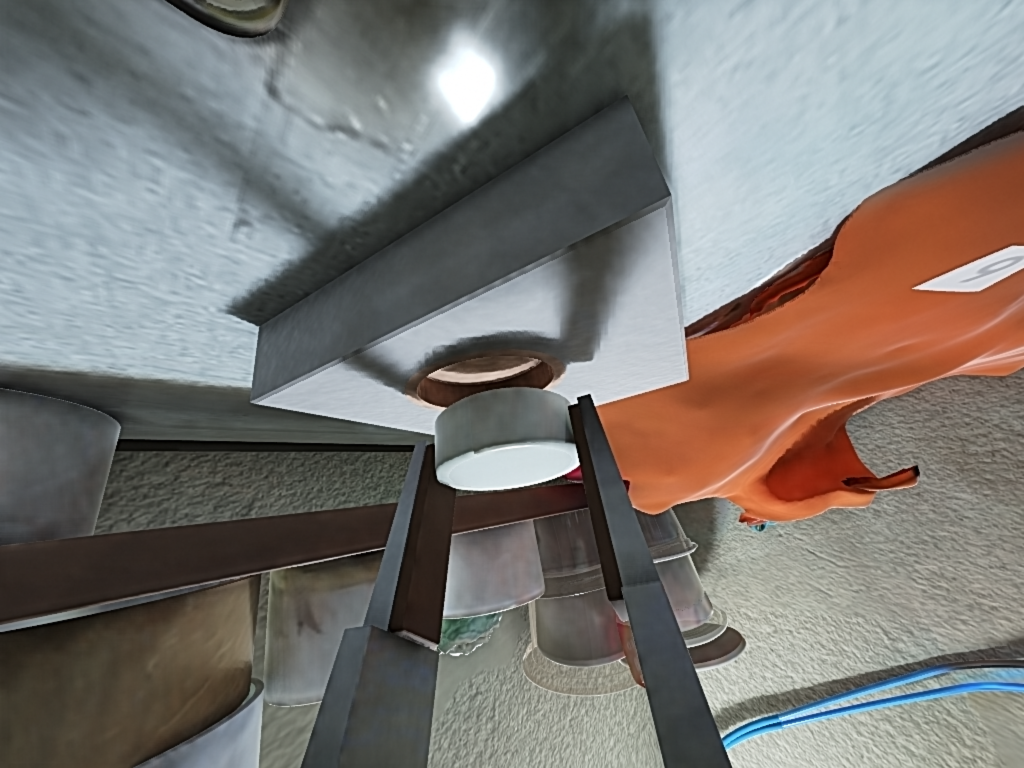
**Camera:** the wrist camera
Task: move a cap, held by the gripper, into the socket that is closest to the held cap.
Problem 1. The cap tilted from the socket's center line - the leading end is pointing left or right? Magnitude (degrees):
1 deg right

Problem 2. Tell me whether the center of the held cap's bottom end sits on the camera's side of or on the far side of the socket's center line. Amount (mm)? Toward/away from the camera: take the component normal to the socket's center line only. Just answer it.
0.1 mm to the camera's side

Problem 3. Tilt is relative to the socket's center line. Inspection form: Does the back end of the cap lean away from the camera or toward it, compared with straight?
The back end leans 9° toward the camera.
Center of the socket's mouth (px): (487, 386)
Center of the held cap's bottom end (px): (504, 419)
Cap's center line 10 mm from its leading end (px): (508, 451)
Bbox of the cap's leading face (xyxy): [434, 384, 571, 445]
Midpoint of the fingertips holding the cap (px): (508, 439)
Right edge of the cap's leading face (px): (571, 410)
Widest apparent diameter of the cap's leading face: 138 px
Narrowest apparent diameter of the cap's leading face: 58 px
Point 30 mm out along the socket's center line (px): (501, 484)
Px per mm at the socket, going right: 3.2
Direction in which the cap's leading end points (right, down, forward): [-0.13, -0.86, 0.50]
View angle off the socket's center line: 69 deg
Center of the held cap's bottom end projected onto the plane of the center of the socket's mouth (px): (499, 384)
